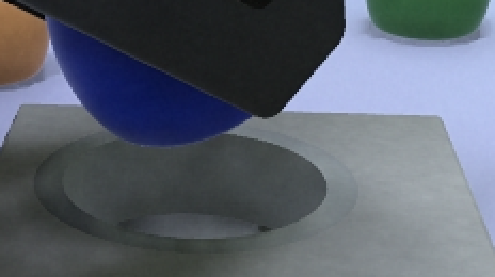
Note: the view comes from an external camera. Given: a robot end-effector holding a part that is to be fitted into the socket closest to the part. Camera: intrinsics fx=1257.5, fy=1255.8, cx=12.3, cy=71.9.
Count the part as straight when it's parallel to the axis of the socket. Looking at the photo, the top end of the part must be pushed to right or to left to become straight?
right

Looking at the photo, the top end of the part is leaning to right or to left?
left

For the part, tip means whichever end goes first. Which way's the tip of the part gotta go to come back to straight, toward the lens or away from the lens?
Toward
